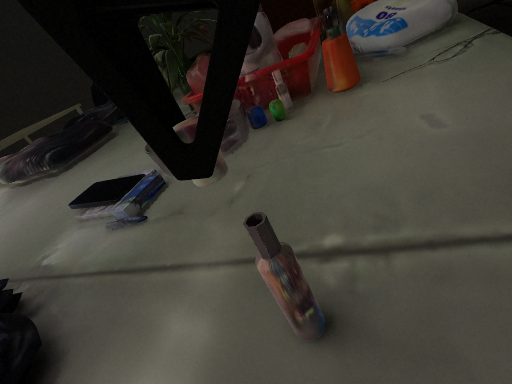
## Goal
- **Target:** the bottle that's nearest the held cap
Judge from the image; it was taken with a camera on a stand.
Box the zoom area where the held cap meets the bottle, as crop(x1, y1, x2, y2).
crop(80, 90, 290, 300)
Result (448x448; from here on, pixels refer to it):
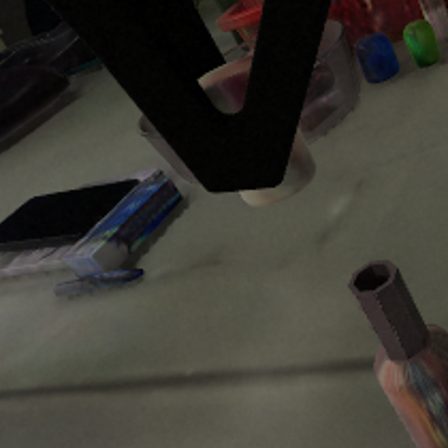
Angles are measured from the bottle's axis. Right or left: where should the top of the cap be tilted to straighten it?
left
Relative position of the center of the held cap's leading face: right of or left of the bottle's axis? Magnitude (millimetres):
7.9 mm left
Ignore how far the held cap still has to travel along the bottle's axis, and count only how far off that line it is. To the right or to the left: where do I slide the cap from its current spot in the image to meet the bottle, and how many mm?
To the right, 7.9 mm
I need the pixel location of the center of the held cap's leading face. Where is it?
(282, 185)
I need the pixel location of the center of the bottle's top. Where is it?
(372, 277)
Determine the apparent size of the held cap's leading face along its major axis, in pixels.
81
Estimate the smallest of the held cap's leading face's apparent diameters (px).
30
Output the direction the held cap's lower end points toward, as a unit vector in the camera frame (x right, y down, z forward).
[0.35, 0.81, 0.48]
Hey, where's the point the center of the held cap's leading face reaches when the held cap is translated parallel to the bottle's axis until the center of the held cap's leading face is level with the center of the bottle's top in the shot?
(342, 292)
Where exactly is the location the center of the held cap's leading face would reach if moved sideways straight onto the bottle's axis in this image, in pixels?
(315, 168)
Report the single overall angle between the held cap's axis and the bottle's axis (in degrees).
3
